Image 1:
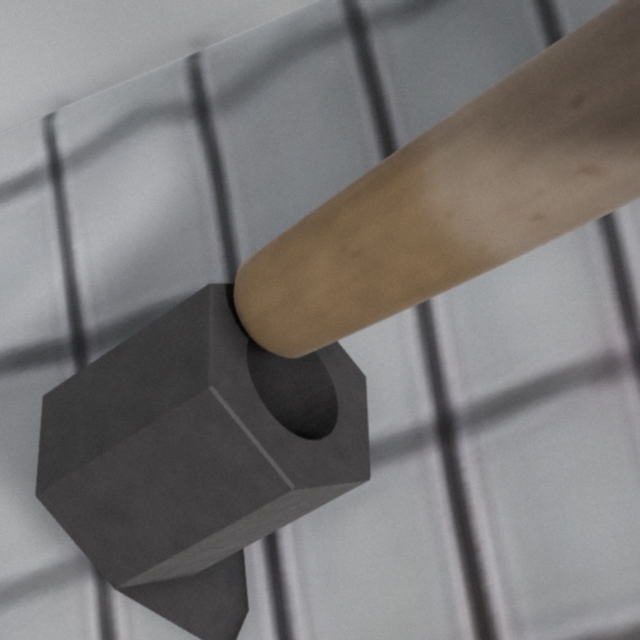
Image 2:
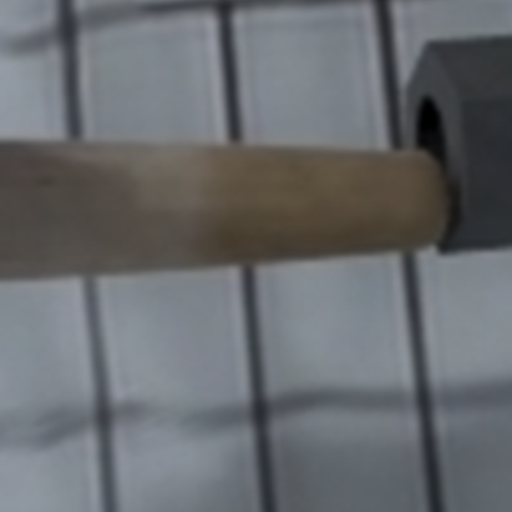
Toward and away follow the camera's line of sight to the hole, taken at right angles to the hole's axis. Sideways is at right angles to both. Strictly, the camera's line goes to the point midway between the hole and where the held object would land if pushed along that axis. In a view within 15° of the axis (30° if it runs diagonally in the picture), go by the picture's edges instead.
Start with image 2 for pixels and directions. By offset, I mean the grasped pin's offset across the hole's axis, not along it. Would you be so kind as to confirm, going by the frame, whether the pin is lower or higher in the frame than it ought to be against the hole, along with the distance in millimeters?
Lower, 10 mm
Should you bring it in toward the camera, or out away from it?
Out away from it
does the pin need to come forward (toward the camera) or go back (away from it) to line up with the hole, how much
back, 7 mm
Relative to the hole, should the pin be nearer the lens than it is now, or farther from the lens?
Farther
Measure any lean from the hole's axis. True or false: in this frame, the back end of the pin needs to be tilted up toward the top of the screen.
False
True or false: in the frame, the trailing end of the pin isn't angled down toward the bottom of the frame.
True
